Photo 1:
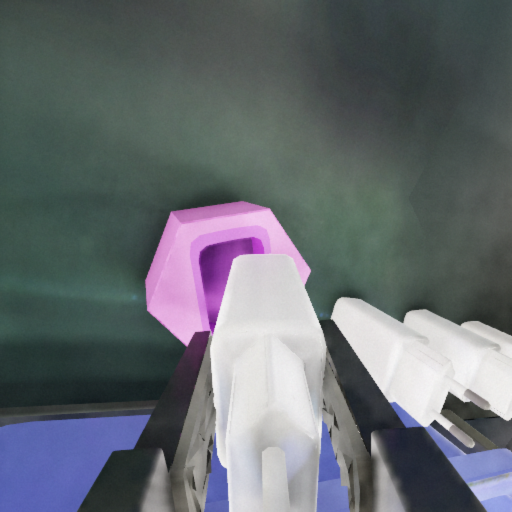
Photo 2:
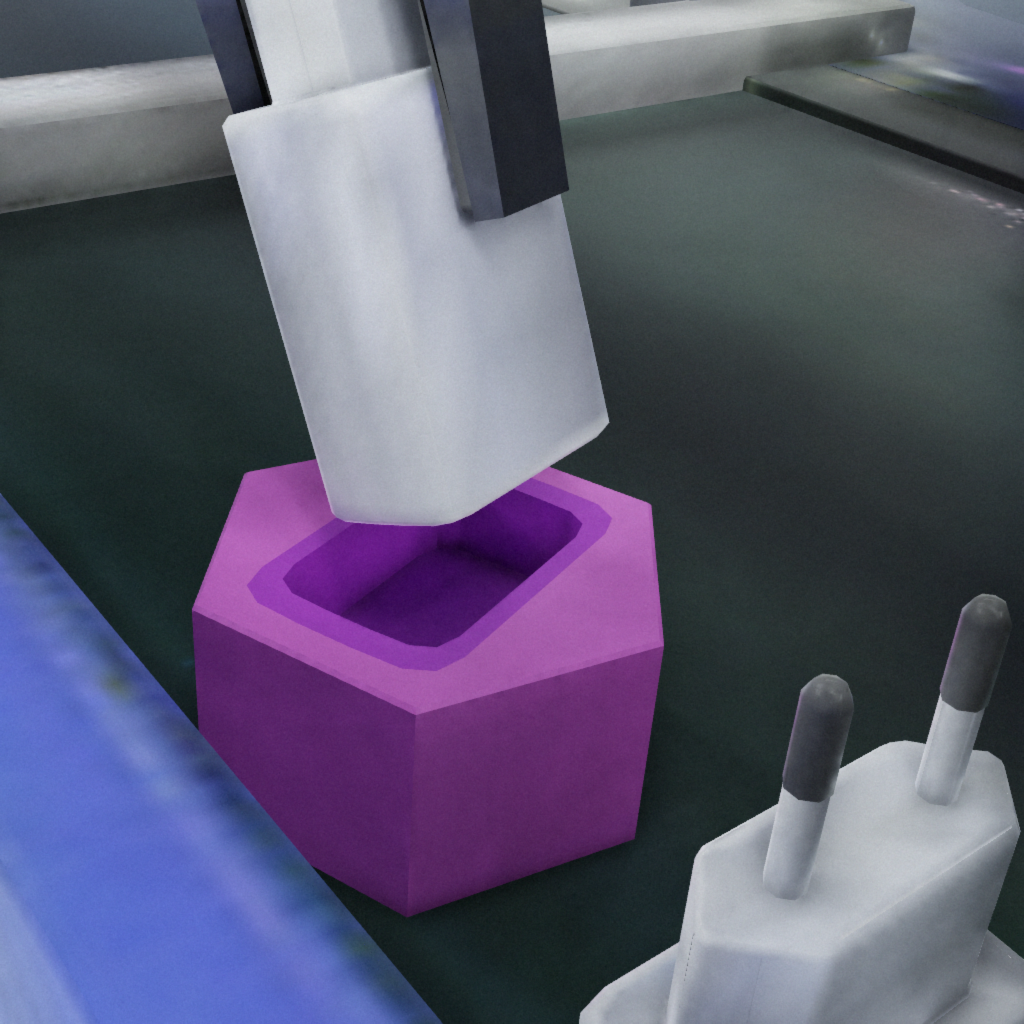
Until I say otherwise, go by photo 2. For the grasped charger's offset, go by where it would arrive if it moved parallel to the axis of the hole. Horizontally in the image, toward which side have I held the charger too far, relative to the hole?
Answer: The right.
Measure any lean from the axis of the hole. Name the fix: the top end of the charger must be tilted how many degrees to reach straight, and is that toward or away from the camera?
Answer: 13 degrees toward the camera
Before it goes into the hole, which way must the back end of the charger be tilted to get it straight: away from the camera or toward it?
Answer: The back end must be tilted 13° toward the camera.
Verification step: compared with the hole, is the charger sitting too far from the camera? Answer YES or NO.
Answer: NO
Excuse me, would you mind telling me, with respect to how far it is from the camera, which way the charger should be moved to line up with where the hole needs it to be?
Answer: Farther from the camera
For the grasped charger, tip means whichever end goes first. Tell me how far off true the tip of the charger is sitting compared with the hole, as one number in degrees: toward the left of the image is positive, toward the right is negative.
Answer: -17°
